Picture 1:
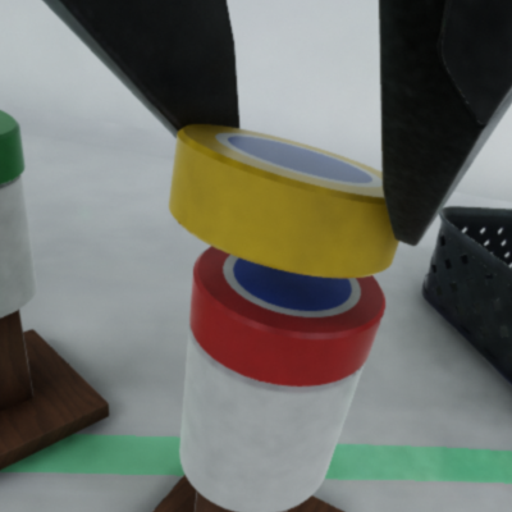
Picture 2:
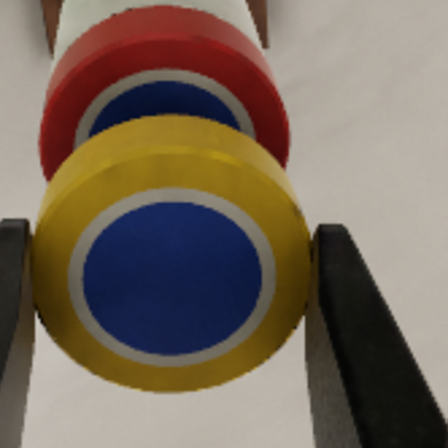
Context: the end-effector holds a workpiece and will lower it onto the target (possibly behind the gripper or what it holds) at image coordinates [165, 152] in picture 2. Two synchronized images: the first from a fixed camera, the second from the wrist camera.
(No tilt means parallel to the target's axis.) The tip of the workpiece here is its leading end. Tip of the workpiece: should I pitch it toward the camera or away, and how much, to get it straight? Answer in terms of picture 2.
Toward, 7°
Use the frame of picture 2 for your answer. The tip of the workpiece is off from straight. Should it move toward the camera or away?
toward
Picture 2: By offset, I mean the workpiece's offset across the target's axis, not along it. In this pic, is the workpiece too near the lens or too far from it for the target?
Too far
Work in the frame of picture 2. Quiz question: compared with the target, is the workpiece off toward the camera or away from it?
Away from it
